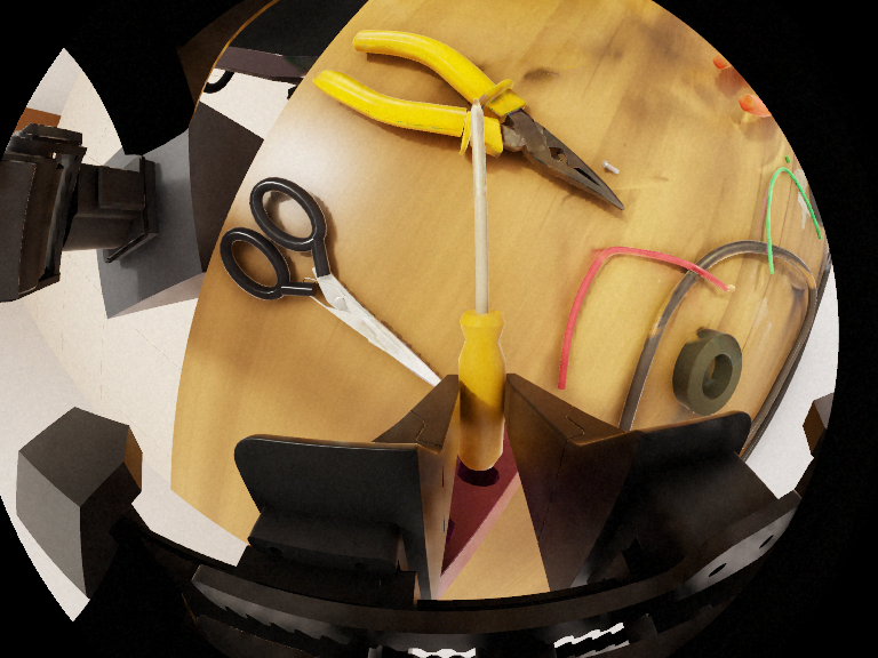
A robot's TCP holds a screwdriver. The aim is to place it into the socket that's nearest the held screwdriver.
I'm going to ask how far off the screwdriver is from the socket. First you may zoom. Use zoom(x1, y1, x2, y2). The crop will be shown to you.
zoom(360, 240, 650, 530)
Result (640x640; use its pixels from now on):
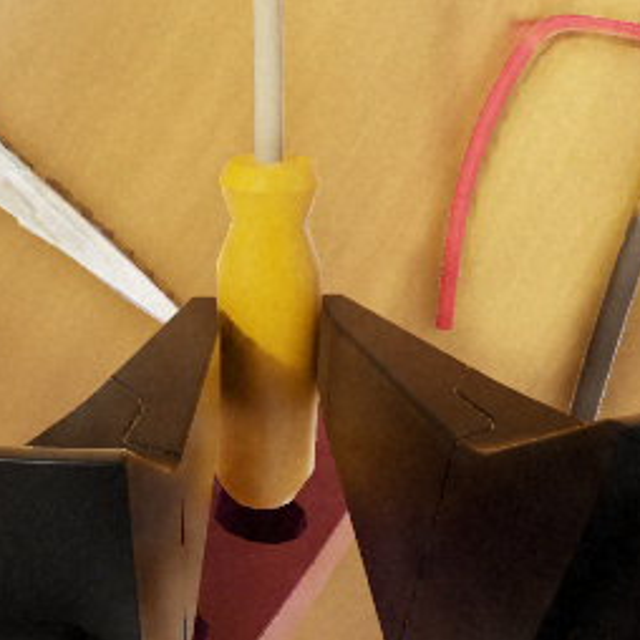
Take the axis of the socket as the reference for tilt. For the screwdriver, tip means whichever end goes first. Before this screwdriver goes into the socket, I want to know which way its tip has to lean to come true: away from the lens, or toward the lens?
Toward the lens
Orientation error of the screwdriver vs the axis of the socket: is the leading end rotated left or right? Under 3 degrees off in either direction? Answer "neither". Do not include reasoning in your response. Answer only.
right
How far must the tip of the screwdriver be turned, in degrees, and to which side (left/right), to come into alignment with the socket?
11 degrees, left
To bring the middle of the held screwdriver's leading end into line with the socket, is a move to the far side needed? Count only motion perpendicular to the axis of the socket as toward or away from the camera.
yes
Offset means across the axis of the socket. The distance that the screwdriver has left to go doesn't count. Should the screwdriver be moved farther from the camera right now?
Yes
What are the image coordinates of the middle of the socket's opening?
(259, 512)
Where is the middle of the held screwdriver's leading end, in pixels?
(262, 492)
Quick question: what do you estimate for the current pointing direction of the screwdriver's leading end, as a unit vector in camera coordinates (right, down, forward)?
[0.03, 0.97, 0.24]
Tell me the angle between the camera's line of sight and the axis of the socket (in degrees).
55 degrees
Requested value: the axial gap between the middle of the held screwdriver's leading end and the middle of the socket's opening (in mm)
10.3 mm
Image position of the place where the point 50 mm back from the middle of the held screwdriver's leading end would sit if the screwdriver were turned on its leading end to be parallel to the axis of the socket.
(333, 216)
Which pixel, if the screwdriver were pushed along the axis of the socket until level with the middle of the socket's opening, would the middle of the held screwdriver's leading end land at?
(249, 537)
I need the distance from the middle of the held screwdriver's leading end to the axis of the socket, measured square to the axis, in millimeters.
8.4 mm
